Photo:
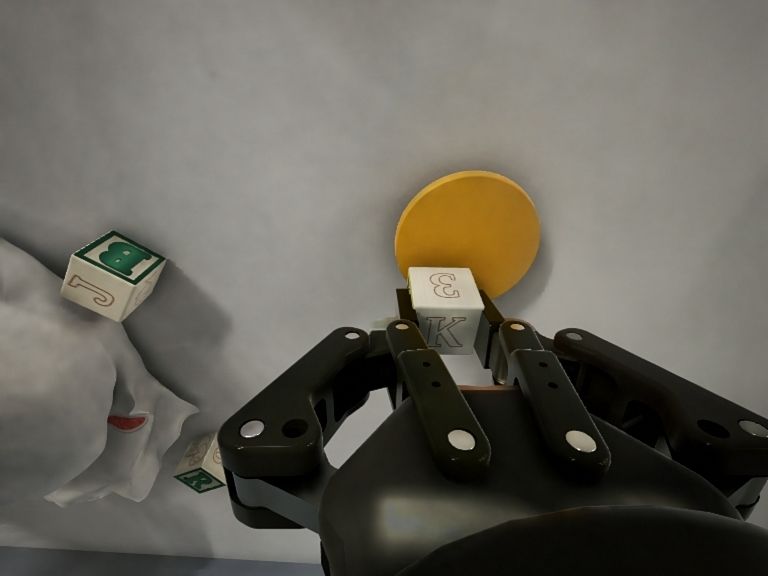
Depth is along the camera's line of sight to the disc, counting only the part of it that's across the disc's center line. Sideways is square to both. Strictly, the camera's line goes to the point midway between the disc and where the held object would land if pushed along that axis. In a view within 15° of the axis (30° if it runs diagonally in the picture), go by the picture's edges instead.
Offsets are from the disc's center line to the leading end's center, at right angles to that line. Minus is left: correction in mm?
21.2 mm

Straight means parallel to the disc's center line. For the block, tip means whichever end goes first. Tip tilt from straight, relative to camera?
5° toward the camera.

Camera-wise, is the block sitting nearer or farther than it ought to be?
farther

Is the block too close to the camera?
No.
